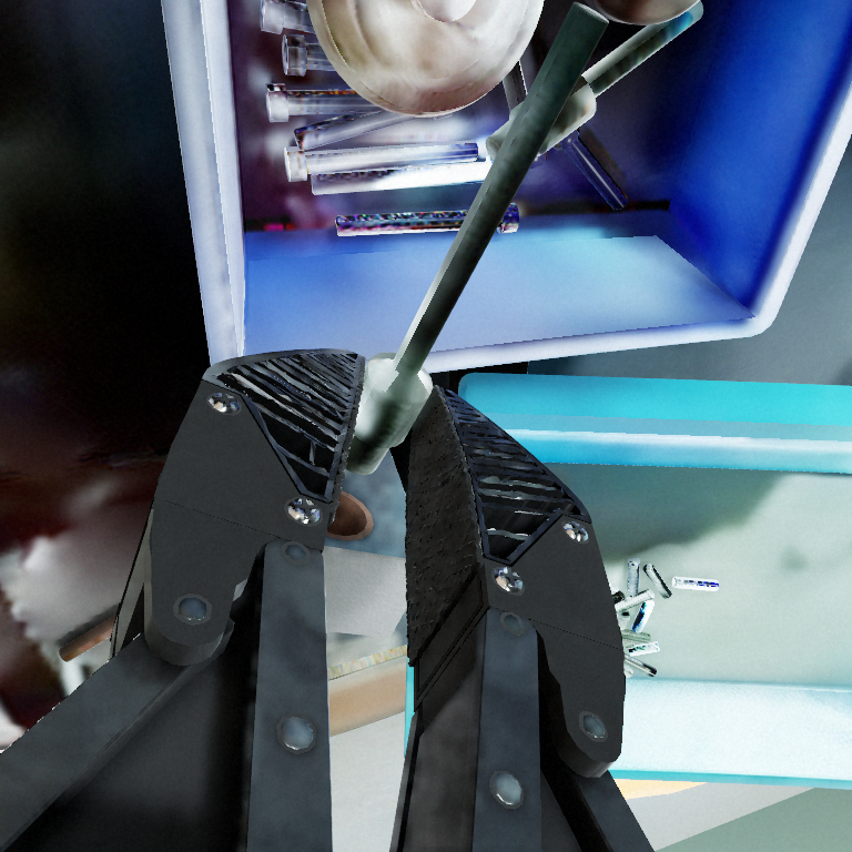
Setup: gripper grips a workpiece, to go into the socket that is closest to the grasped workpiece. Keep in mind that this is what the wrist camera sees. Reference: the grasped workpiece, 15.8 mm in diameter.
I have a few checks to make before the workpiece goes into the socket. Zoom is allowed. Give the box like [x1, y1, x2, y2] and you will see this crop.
[170, 200, 520, 550]
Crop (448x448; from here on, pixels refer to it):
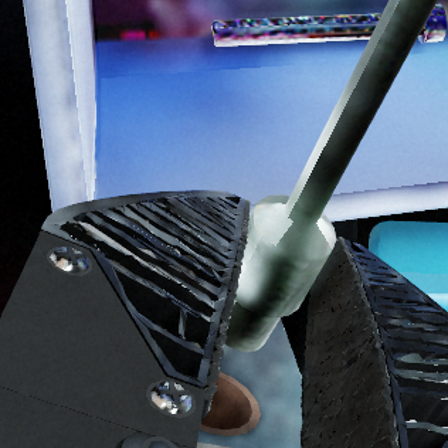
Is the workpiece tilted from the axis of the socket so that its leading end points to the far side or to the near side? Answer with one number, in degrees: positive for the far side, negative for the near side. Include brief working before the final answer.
If it were straight, the workpiece would be seen about 60° from end-on
It's seen about 44° from end-on
Its back end leans 60 - 44 = 16° to the near side, so its leading end points to the far side
=> 16
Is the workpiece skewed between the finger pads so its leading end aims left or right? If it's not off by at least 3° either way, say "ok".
ok
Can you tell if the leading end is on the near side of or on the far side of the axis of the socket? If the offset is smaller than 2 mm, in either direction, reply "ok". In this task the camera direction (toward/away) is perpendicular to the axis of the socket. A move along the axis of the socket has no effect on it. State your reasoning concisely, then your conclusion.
Leading end at [240, 330], socket at [210, 399]
Gap along the axis ≈ 20.5 mm
Pushed straight in, it lands at [205, 406]
Its miss has a component of 9.1 px to the near side
Scale that way ≈ 2.73 px/mm
Offset = 9.1 / 2.73 = 3.3 mm
=> near side
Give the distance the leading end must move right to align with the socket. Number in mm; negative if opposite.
0.2
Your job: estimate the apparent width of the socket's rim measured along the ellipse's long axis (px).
90
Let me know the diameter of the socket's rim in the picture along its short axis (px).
51
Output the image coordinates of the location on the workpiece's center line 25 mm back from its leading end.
[284, 245]
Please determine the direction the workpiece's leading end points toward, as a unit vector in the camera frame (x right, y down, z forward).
[-0.39, 0.65, 0.65]
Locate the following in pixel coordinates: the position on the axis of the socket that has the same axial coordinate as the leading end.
[244, 323]
